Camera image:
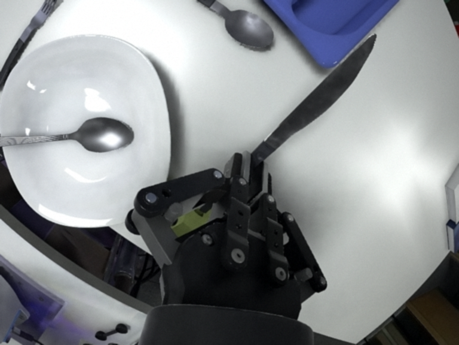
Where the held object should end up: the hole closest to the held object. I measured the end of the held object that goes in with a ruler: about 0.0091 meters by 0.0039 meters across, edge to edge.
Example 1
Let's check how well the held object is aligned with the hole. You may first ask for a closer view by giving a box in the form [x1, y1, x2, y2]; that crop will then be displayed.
[150, 160, 250, 260]
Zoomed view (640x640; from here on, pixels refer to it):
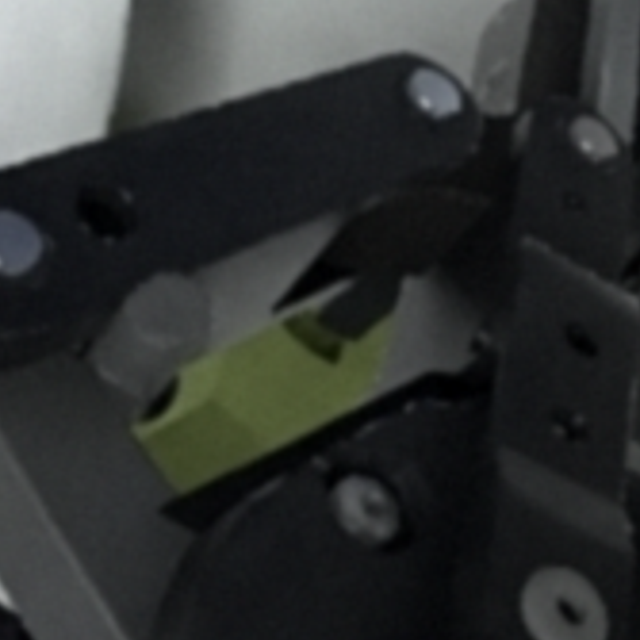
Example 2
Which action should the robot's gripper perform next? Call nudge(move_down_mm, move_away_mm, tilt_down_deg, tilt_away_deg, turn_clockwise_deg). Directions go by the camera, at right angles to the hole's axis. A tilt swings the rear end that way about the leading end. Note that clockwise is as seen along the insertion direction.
nudge(-1.4, -0.6, 8, 11, 0)
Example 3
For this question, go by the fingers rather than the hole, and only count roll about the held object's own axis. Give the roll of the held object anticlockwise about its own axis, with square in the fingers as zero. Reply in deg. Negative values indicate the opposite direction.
0
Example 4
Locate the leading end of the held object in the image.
(334, 328)
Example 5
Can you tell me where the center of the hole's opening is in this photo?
(312, 331)
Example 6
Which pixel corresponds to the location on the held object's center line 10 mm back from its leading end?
(362, 301)
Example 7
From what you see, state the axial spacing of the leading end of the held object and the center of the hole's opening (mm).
4.0
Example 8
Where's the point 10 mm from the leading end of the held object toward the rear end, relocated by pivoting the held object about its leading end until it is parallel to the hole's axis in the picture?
(374, 304)
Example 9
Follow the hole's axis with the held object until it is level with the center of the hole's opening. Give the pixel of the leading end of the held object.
(318, 337)
